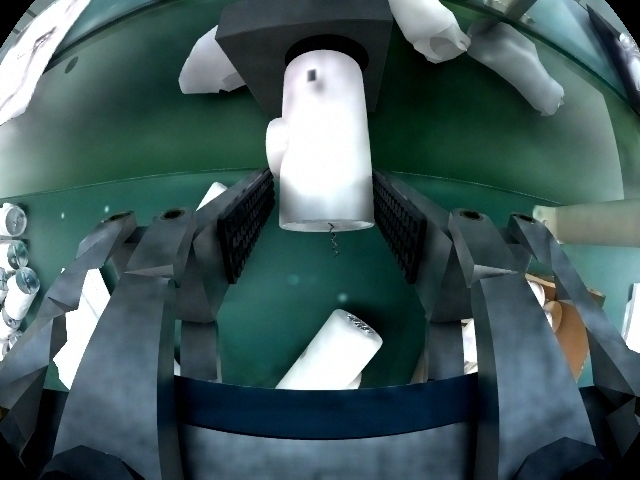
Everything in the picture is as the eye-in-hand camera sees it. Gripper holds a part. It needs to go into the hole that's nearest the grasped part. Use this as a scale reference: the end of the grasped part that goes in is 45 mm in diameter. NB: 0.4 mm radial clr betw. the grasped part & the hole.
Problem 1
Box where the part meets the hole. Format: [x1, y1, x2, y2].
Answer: [170, 0, 500, 330]
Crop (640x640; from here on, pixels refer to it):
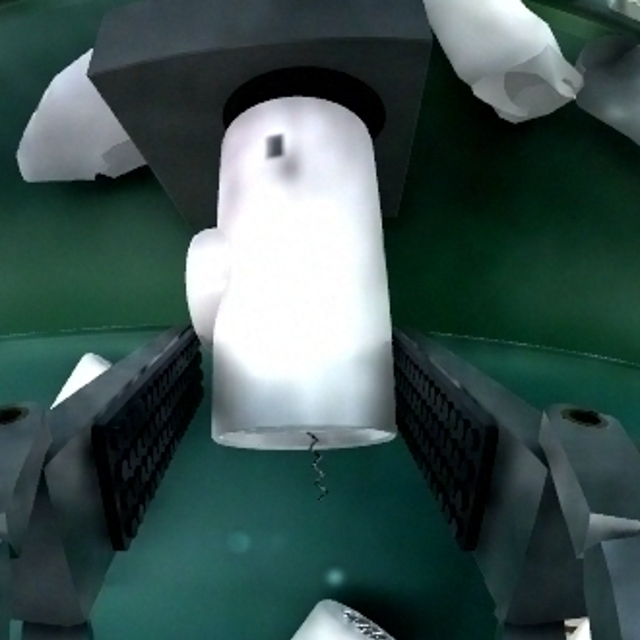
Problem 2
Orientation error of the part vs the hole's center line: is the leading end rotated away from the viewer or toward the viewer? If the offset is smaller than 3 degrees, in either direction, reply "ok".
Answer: Away
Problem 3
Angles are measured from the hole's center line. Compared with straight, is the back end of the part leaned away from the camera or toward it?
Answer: Toward the camera
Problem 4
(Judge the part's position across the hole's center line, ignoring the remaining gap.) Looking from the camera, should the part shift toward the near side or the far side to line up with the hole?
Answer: Far side
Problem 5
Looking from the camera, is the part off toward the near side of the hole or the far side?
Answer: Near side
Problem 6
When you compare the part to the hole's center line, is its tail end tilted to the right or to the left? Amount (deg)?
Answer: Right, 0.7 degrees
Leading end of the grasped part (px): (296, 142)
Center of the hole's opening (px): (304, 119)
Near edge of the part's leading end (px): (295, 93)
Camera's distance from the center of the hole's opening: 17.6 cm
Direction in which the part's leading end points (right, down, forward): [-0.02, -1.00, 0.08]
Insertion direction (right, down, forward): [-0.01, -1.00, -0.01]
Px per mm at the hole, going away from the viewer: 1.8
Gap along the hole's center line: 15 mm
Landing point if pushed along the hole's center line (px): (296, 107)
